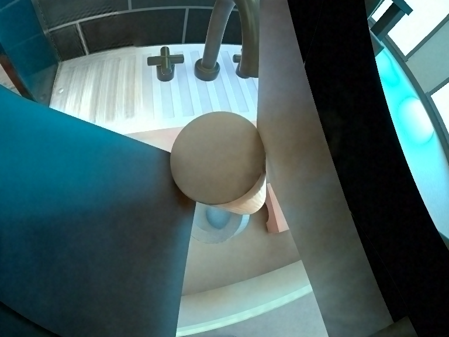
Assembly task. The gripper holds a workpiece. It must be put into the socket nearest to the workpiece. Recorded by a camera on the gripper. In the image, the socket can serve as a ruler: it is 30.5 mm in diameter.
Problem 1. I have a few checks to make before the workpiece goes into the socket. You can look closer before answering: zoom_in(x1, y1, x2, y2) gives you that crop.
zoom_in(150, 110, 330, 290)
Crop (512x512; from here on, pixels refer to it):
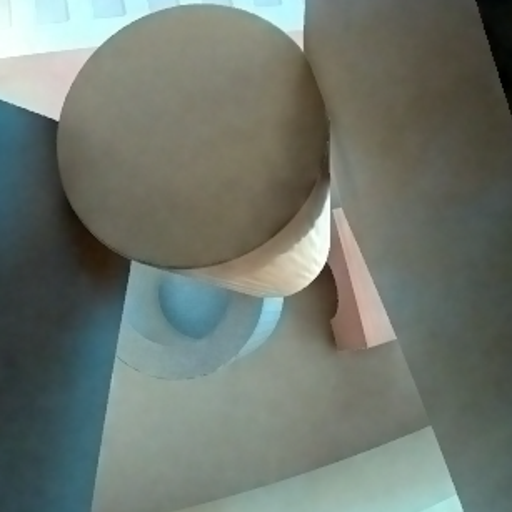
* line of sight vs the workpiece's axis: 9 degrees
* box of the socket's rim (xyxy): [118, 230, 230, 345]
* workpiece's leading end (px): (271, 239)
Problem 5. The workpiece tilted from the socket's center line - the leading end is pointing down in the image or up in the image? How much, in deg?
down, 1 degree
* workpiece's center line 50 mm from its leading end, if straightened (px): (243, 204)
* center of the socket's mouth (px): (172, 288)
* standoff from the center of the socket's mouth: 1.5 mm
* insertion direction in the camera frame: [0.19, 0.24, 0.95]
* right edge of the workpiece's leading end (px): (329, 237)
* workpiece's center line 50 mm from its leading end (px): (242, 201)
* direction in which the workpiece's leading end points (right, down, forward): [0.20, 0.25, 0.95]
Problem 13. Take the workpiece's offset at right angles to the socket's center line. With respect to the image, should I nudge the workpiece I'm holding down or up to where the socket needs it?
down
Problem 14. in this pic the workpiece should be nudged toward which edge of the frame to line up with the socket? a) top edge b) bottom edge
b
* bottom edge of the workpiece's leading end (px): (271, 298)
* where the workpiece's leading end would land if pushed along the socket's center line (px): (271, 240)
